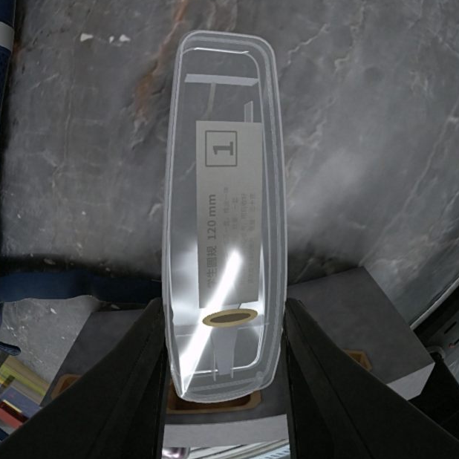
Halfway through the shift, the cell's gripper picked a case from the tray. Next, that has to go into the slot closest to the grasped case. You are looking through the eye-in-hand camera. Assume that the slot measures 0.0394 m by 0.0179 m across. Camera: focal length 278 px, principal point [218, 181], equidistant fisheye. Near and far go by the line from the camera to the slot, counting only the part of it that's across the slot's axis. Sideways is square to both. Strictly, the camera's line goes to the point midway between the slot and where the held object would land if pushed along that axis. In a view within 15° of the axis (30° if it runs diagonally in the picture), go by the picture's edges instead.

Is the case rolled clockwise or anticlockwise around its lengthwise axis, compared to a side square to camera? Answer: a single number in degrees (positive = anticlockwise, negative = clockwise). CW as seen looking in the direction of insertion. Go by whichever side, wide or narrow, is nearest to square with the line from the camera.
14
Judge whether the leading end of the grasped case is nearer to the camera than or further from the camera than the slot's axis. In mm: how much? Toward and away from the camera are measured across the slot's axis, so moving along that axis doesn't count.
Nearer, 8 mm
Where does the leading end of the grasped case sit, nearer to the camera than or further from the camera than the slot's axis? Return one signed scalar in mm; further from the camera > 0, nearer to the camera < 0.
-8
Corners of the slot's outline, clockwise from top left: [170, 381], [248, 374], [250, 404], [165, 410]
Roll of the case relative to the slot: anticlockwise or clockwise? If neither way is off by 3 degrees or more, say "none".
Anticlockwise
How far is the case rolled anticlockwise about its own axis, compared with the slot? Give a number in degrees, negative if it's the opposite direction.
15
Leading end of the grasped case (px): [223, 399]
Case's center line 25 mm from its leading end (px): [223, 360]
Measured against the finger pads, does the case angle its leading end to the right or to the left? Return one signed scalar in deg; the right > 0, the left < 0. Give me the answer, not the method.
-1
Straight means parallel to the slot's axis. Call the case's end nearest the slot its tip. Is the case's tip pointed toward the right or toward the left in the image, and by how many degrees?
Toward the left, 16°
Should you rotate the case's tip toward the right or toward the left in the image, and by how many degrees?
Toward the right, 16°
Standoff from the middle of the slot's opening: 3 mm
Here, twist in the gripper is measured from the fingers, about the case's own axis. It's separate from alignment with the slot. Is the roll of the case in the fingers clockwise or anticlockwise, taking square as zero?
Anticlockwise
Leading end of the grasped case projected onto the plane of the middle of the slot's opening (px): [224, 401]
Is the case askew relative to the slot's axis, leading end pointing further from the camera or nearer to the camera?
Nearer
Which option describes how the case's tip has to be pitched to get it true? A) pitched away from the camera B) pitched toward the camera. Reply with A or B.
A
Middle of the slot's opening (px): [207, 393]
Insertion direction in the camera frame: [0.22, 0.94, 0.25]
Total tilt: 16 degrees
